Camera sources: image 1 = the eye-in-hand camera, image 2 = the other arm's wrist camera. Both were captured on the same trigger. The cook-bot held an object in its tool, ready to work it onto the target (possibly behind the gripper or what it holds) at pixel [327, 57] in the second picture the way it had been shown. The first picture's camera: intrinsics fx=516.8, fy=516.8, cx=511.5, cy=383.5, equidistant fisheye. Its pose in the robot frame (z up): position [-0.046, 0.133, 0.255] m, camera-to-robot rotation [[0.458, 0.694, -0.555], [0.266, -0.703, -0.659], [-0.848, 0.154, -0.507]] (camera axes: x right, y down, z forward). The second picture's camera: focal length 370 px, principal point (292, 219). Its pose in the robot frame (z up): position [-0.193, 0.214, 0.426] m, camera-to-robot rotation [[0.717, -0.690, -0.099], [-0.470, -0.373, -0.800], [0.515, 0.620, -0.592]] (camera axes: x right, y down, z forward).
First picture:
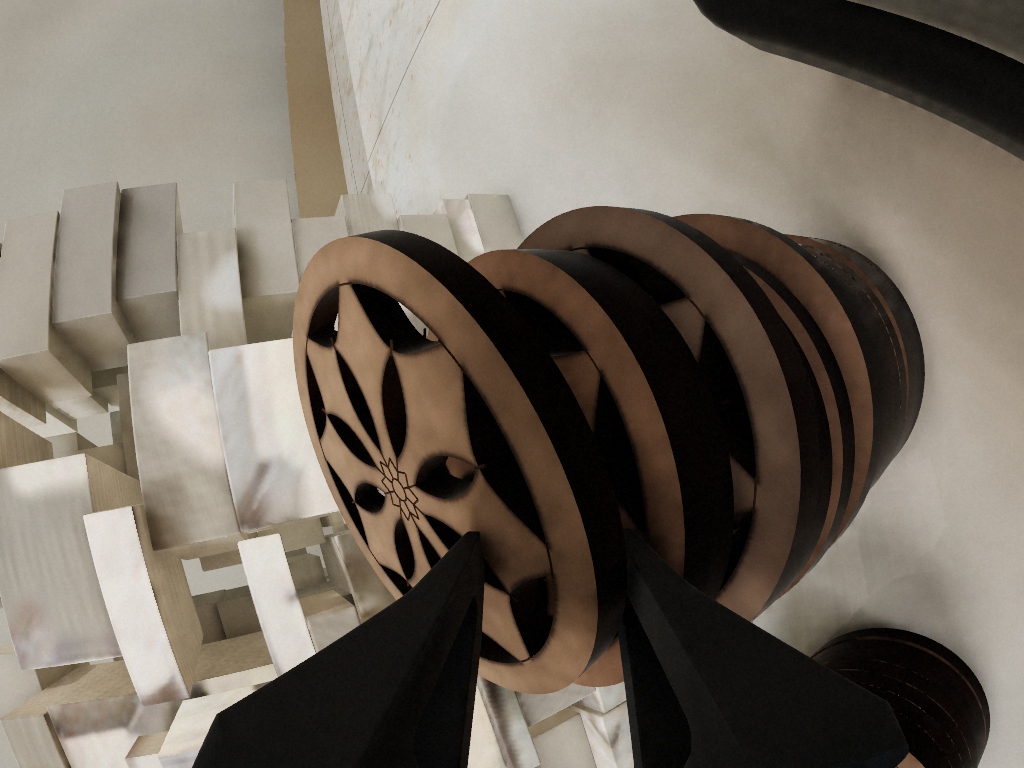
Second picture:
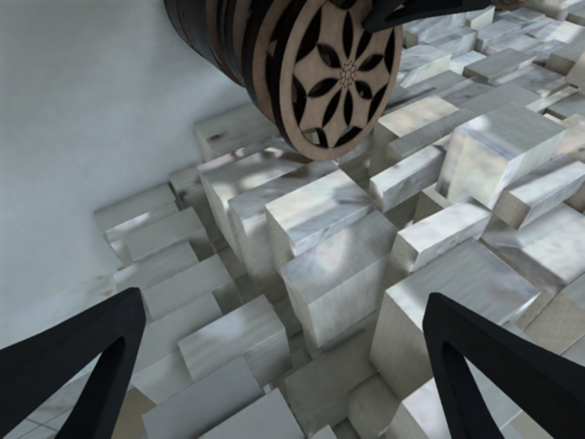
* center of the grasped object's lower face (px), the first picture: (427, 475)
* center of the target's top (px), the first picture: (509, 480)
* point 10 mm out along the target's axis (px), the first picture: (480, 488)
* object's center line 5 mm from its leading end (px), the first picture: (412, 482)
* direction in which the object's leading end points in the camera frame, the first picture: [0.72, -0.32, 0.62]
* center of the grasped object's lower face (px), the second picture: (338, 72)
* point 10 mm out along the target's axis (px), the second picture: (335, 62)
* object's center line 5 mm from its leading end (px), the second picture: (343, 73)
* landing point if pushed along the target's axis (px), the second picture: (320, 60)
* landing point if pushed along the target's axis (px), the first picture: (503, 456)
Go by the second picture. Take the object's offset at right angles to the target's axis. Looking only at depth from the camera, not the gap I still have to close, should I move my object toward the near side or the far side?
Toward the far side.
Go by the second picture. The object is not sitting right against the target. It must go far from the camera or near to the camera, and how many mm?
Far from the camera, by 6.0 mm.
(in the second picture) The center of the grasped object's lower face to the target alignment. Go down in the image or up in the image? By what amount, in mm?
4.8 mm up
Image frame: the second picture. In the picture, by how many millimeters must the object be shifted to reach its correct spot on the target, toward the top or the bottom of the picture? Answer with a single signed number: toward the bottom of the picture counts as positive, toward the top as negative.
-4.8 mm
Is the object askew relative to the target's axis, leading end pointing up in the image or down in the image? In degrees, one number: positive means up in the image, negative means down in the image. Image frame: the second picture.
-12.6
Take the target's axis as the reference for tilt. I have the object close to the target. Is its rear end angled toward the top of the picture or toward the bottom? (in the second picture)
Top
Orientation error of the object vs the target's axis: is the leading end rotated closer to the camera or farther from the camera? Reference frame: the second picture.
closer
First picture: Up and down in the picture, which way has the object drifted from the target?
Up
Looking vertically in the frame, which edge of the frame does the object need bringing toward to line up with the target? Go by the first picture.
The bottom edge
